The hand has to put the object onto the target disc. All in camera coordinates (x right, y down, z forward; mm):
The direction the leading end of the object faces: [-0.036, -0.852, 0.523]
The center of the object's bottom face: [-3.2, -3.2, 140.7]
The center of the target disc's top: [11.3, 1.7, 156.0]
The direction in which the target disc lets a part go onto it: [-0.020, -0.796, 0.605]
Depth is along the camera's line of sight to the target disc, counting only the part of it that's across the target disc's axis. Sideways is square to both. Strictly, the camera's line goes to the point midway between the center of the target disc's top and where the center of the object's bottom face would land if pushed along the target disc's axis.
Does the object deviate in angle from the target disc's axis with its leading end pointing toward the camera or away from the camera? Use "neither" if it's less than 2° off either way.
Toward
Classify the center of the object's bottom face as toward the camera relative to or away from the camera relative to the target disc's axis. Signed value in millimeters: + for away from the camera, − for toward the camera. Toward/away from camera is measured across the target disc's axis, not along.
-15.9
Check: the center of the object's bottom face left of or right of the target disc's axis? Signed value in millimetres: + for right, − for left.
-13.8
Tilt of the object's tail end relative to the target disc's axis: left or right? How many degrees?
Right, 1°
